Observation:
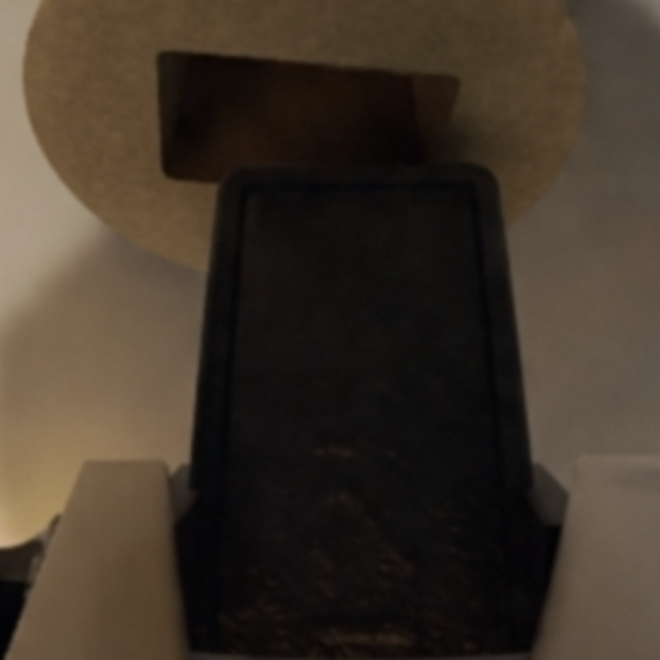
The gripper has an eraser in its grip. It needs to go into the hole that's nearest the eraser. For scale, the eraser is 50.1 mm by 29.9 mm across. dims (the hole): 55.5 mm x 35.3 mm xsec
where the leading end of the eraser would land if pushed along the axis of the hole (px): (357, 165)
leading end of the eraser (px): (358, 206)
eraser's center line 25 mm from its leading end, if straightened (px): (360, 317)

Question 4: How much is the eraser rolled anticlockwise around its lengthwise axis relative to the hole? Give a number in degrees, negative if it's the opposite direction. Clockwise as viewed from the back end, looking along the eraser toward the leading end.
+8

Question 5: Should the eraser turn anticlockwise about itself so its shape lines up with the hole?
no
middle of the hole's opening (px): (302, 131)
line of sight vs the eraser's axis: 56 degrees
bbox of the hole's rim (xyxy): [156, 49, 463, 200]

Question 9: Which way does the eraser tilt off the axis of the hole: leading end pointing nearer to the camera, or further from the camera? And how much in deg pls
5 degrees nearer

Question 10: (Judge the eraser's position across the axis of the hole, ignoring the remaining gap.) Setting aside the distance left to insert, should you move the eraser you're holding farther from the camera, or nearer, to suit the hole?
Nearer

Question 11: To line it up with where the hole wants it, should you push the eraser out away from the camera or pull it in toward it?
Pull in
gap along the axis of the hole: 0.011 m
